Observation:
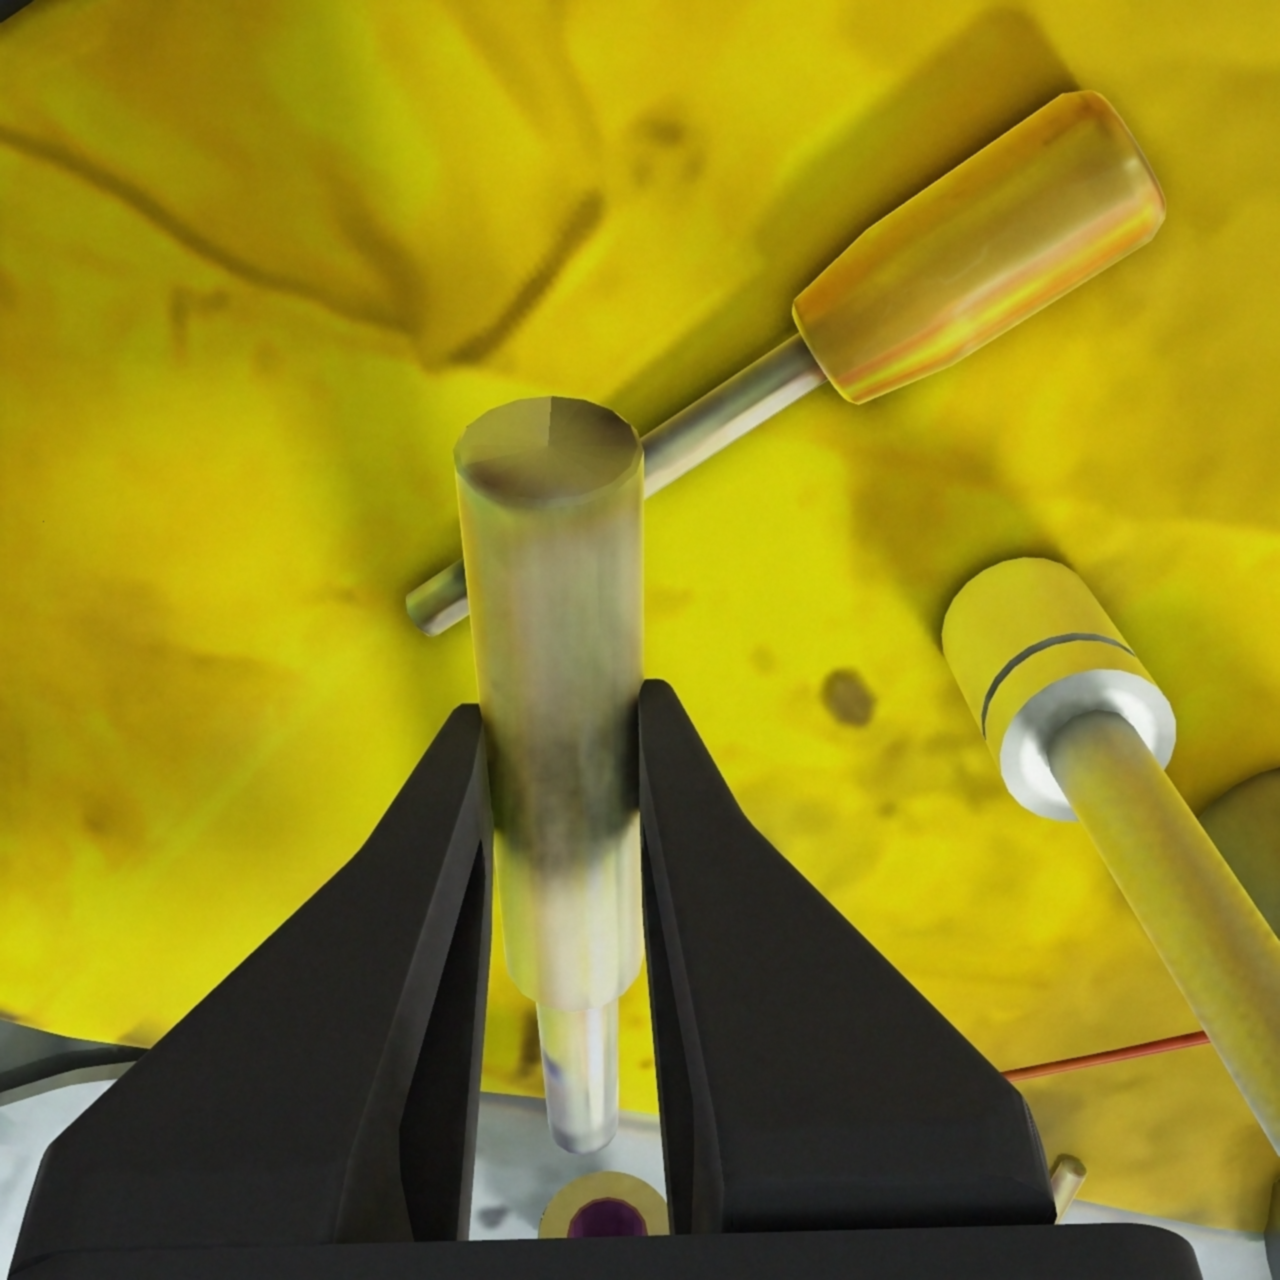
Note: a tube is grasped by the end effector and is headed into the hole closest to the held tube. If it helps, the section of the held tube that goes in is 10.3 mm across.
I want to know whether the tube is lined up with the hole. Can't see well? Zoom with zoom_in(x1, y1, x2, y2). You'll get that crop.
zoom_in(310, 810, 780, 1280)
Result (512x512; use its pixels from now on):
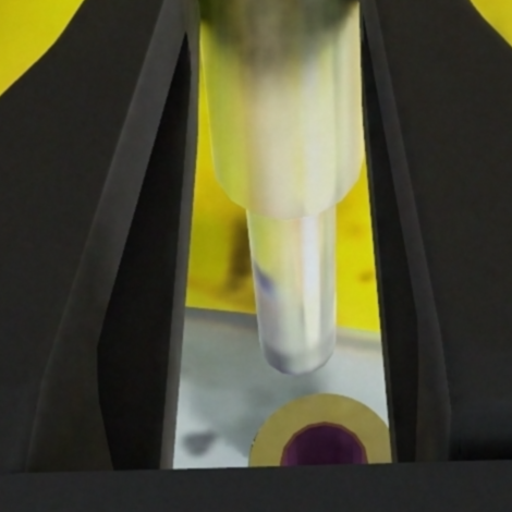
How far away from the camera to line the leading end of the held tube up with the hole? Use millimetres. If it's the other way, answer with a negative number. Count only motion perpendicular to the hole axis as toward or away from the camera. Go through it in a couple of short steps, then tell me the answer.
Leading end at (297, 342), hole at (324, 463)
Gap along the axis ≈ 22.3 mm
Pushed straight in, it lands at (300, 423)
Its miss has a component of 41.6 px further from the camera
Scale that way ≈ 6.92 px/mm
Offset = 41.6 / 6.92 = 6.0 mm
Final answer: -6.0
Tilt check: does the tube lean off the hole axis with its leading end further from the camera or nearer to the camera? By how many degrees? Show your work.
Leading end at (297, 342)
50 mm back along its center line: (286, 106)
If it were straight, that would be at (290, 114)
The difference has a component of 8.3 px further from the camera
At about 7.38 px/mm, that's 8.3 / 7.38 = 1.1 mm
Its tail end leans asin(1.1 / 50) = 1° that way, so its leading end points nearer to the camera
Final answer: 1 degree nearer
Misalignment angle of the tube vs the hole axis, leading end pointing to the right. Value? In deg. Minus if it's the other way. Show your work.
Leading end at (297, 342)
50 mm back along its center line: (286, 106)
If it were straight, that would be at (290, 114)
The difference has a component of 4.5 px to the left
At about 9.04 px/mm, that's 4.5 / 9.04 = 0.5 mm
Its tail end leans asin(0.5 / 50) = 1° that way, so its leading end points to the right
Final answer: 1
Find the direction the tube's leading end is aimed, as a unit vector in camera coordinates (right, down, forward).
[0.00, 0.74, 0.67]
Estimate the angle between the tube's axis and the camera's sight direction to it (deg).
30
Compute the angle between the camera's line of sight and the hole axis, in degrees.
25
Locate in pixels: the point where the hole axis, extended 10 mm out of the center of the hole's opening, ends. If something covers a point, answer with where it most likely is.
(323, 429)
